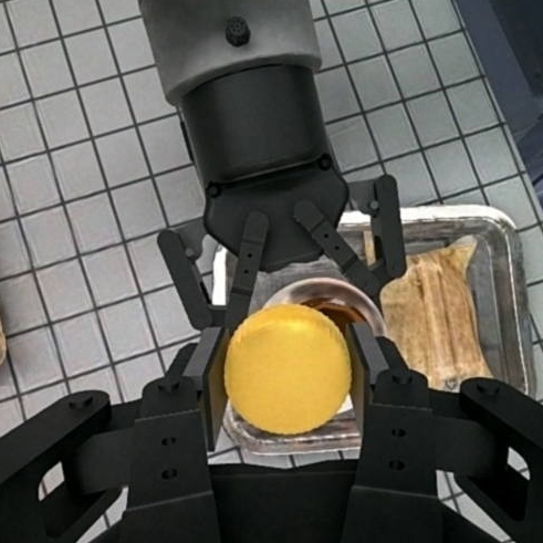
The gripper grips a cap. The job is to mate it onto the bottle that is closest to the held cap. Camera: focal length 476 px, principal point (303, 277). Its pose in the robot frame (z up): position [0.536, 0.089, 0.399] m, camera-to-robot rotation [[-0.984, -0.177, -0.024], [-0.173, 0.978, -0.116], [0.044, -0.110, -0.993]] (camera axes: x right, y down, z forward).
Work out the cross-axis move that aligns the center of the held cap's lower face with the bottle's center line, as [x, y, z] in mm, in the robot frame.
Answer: [-14.8, -5.5, 0.0]
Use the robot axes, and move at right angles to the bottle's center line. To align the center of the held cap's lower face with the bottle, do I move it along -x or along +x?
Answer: -x
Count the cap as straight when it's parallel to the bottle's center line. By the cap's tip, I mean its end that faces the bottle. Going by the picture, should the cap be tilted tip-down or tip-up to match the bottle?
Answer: tip-down
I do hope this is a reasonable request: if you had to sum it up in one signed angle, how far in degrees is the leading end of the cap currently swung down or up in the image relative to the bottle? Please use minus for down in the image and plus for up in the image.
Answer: +22°
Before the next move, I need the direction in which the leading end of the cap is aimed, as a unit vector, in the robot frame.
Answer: [0.06, -0.37, -0.93]
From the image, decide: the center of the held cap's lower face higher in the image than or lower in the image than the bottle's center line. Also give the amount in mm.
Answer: Lower, 2.9 mm
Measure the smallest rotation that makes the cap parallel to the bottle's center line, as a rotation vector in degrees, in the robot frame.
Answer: [22, 3, 0]
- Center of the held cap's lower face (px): (288, 360)
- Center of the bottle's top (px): (329, 349)
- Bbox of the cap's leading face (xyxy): [226, 303, 348, 414]
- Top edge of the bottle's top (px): (328, 303)
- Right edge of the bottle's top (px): (374, 349)
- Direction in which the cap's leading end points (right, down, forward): [-0.03, -0.27, 0.96]
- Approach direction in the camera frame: [-0.04, 0.11, 0.99]
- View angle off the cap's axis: 26°
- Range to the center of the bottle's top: 17.8 cm
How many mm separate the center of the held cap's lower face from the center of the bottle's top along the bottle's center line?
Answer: Unclear from nearly end-on: roughly 4 to 22 mm. A side view would settle it.
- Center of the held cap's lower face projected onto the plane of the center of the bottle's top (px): (287, 357)
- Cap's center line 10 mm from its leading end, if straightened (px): (288, 362)
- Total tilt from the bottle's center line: 22°
